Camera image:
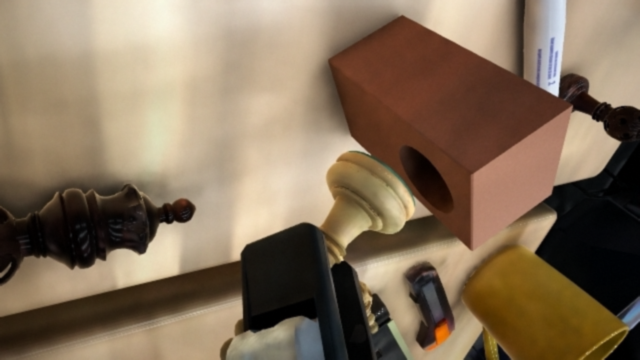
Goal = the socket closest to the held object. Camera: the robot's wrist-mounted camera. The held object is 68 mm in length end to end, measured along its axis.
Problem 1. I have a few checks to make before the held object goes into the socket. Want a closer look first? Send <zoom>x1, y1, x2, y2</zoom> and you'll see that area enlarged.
<zoom>210, 0, 540, 330</zoom>
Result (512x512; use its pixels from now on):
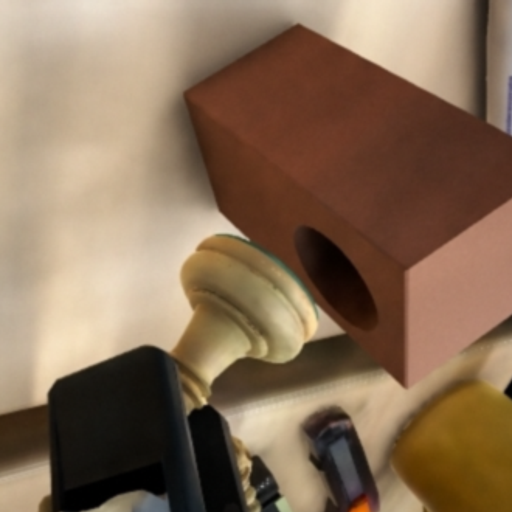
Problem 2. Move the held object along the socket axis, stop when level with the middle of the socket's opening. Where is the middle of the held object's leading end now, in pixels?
(339, 230)
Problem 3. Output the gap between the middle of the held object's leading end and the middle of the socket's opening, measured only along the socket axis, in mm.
20
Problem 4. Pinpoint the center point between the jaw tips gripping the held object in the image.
(139, 398)
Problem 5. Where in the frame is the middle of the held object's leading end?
(260, 282)
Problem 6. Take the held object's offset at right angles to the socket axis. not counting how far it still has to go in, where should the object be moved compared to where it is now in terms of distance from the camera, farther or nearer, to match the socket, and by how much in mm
farther, 19 mm
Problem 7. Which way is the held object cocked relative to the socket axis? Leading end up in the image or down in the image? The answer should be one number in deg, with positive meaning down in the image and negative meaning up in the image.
-15
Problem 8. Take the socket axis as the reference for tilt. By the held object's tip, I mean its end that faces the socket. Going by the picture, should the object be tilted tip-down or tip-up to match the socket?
tip-down
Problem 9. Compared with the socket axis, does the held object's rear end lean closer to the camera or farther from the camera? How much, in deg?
9 degrees closer
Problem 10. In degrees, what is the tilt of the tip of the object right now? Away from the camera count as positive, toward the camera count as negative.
+9°
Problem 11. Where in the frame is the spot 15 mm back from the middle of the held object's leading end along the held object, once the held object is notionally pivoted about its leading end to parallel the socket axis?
(199, 323)
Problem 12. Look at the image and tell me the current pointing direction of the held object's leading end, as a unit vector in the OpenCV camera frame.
[0.64, -0.70, 0.31]
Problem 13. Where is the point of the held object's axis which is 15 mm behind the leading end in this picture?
(214, 336)
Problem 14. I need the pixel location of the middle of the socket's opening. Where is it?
(333, 278)
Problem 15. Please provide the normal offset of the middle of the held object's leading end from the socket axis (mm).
21
